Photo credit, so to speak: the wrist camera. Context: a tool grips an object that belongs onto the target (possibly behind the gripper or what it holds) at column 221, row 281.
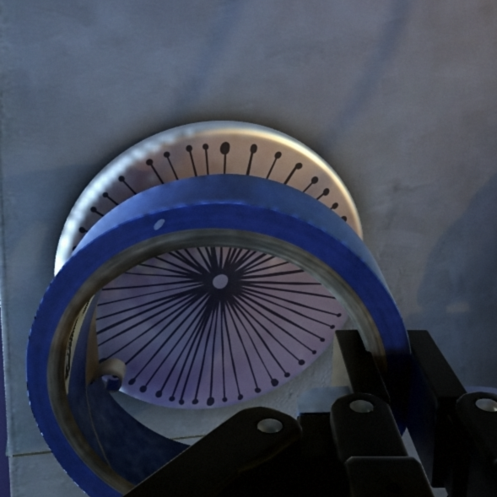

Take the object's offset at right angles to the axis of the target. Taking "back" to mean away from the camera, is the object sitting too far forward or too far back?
too far forward
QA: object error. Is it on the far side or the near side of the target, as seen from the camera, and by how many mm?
Near side, 2 mm
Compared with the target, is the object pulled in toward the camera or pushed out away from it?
Pulled in
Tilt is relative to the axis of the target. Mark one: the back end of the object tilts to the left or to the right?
left
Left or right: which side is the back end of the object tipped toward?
Left
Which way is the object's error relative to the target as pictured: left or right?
Left
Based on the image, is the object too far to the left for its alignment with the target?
Yes
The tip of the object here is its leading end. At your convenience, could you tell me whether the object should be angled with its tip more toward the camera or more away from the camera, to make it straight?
Toward
